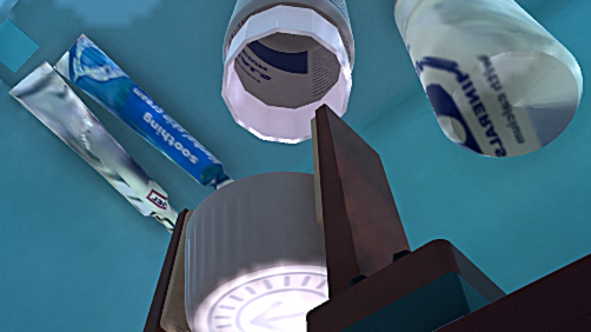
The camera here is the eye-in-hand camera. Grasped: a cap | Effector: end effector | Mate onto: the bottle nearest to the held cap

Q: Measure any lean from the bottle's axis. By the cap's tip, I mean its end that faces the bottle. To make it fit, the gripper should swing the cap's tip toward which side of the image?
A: Right

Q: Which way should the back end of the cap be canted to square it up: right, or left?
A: It should be canted left.

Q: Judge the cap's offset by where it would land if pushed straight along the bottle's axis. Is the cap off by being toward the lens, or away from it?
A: Away from the lens, 22.4 mm.

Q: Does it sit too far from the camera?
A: Yes.

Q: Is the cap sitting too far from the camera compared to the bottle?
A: Yes

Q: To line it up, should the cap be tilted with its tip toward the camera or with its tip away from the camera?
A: Tilt it 11° with its tip away from the camera.

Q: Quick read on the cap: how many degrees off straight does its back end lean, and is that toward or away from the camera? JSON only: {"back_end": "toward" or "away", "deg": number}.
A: {"back_end": "away", "deg": 11}

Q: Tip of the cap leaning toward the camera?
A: Yes
